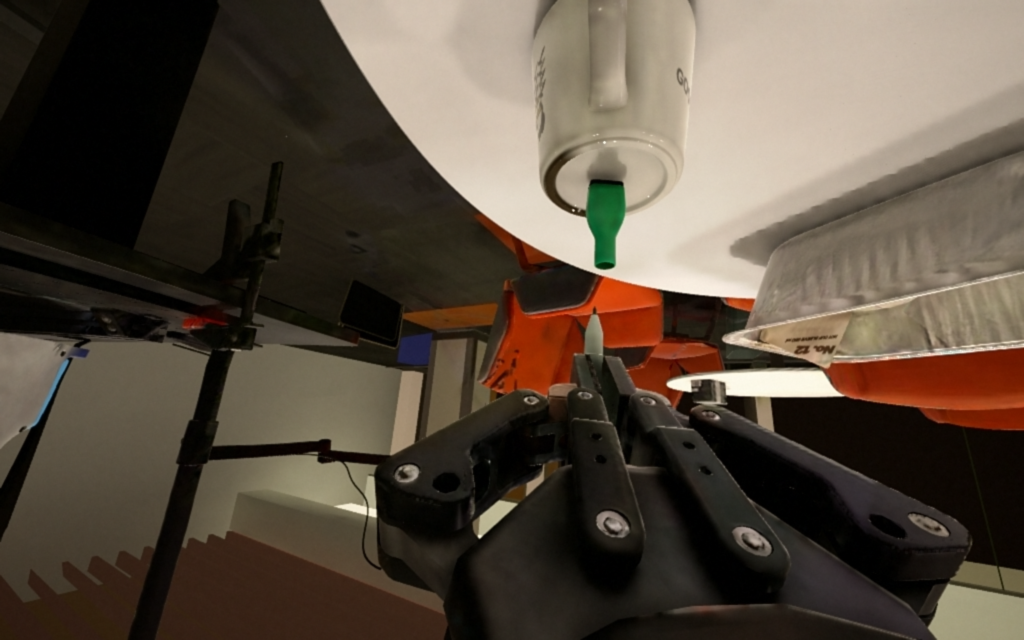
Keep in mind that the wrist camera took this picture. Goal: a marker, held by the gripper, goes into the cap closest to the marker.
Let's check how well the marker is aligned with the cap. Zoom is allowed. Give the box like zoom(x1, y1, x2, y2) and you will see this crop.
zoom(520, 200, 660, 340)
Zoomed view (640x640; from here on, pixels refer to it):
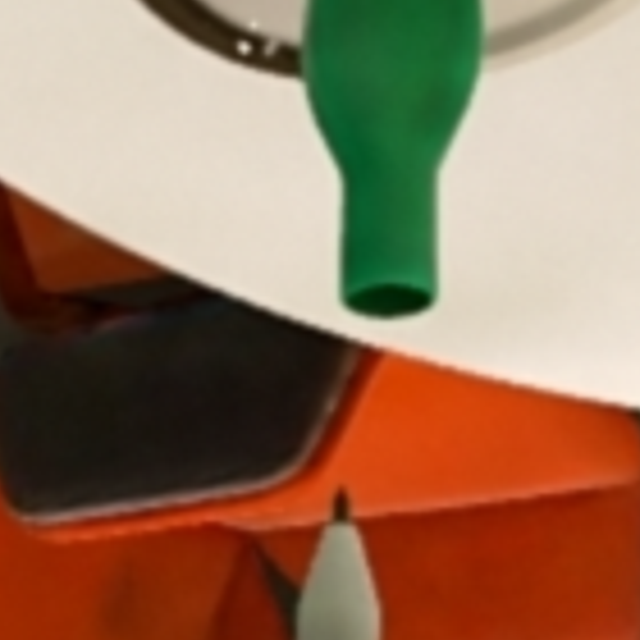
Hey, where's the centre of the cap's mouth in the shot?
(388, 301)
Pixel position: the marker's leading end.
(341, 482)
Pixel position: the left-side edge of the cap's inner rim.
(345, 302)
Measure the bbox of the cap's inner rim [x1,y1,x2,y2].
[345, 283, 432, 318]
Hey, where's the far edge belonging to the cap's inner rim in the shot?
(387, 318)
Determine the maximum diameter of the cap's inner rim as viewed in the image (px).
87
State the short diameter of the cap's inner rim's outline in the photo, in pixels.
34
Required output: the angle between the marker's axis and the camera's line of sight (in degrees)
72
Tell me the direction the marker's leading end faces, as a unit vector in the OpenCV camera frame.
[0.09, -0.96, 0.26]
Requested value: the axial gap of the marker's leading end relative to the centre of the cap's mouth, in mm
22
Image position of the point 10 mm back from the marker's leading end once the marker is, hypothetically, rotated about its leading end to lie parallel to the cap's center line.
(340, 572)
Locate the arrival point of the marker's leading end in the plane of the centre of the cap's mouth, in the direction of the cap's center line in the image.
(345, 292)
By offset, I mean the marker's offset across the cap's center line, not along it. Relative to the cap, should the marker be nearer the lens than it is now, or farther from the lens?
Farther
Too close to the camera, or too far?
Too close.
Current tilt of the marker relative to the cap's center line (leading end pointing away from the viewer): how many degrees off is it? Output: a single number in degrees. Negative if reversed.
0
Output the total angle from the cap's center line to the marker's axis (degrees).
1
